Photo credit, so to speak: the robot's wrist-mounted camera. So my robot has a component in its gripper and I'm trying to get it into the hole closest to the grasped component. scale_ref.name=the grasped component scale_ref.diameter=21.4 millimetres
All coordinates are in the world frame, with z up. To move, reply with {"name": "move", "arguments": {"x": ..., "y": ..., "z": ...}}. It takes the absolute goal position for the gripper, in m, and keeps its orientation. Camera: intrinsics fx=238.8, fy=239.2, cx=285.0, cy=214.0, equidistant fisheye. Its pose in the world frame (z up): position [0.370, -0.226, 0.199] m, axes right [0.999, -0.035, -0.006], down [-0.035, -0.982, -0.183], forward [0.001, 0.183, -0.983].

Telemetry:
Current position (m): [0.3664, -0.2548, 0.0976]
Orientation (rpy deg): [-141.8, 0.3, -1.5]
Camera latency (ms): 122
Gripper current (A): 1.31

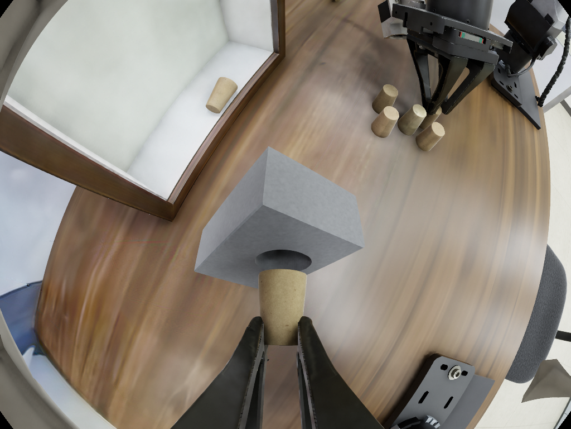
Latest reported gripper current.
1.31 A
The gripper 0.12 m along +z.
{"name": "move", "arguments": {"x": 0.3664, "y": -0.2548, "z": 0.2176}}
